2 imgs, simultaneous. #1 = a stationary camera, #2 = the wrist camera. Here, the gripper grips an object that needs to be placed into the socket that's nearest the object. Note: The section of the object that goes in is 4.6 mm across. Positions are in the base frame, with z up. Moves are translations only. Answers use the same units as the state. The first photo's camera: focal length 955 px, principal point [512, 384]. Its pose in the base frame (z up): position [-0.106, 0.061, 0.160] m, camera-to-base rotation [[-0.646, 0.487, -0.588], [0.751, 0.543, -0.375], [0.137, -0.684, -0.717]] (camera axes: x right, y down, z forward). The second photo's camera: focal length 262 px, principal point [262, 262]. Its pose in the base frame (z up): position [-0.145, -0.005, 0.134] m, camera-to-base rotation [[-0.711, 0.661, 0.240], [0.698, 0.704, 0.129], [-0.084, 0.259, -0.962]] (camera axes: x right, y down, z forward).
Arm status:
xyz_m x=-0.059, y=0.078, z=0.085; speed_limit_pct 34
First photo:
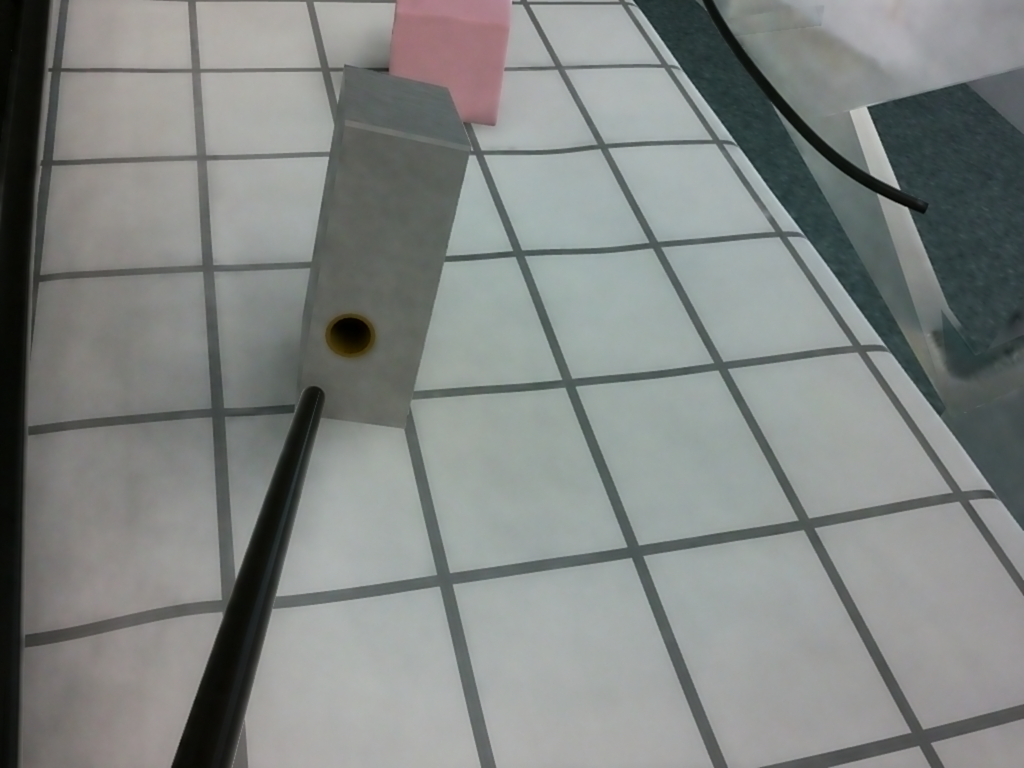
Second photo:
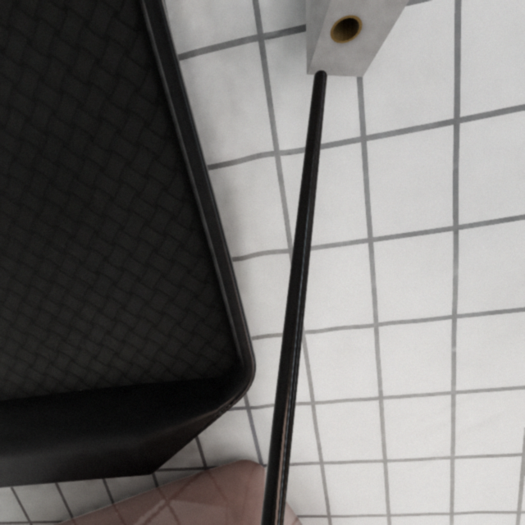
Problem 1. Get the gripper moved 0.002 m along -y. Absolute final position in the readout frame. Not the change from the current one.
x=-0.059, y=0.076, z=0.085

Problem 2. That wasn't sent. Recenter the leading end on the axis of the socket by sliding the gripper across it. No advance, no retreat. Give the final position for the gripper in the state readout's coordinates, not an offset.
x=-0.065, y=0.080, z=0.093
